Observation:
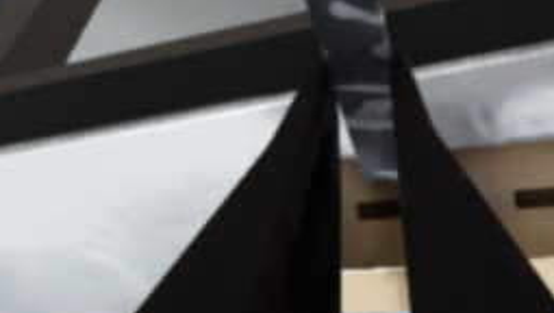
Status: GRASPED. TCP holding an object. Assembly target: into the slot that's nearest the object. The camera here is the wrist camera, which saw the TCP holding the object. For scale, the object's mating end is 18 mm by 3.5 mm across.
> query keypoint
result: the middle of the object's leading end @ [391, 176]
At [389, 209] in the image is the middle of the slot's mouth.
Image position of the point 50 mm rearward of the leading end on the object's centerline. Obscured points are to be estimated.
[363, 77]

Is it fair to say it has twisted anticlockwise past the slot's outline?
No

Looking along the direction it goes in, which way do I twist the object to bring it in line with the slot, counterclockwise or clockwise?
Twist it 8.2° counterclockwise.

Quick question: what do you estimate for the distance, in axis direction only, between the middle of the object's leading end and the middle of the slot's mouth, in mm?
0.8 mm

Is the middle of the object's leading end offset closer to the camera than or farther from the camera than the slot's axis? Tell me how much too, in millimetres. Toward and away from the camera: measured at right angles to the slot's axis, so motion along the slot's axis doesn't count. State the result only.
Farther, 9.5 mm

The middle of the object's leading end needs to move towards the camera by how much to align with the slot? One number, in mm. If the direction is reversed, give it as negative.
9.5

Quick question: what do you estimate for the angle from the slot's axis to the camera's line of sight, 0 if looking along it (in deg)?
27.4°

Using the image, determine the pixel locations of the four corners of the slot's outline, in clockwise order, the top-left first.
[356, 202], [421, 197], [423, 216], [356, 221]

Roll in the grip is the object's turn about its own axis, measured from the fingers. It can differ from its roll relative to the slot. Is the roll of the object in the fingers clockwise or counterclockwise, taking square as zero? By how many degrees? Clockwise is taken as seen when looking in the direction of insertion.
Clockwise, 9.0°

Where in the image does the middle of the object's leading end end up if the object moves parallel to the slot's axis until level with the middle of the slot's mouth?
[391, 178]

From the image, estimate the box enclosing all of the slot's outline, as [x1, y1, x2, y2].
[356, 197, 423, 221]

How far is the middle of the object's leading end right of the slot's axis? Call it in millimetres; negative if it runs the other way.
3.1

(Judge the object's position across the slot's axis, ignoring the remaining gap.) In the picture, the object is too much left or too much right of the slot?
Too much right
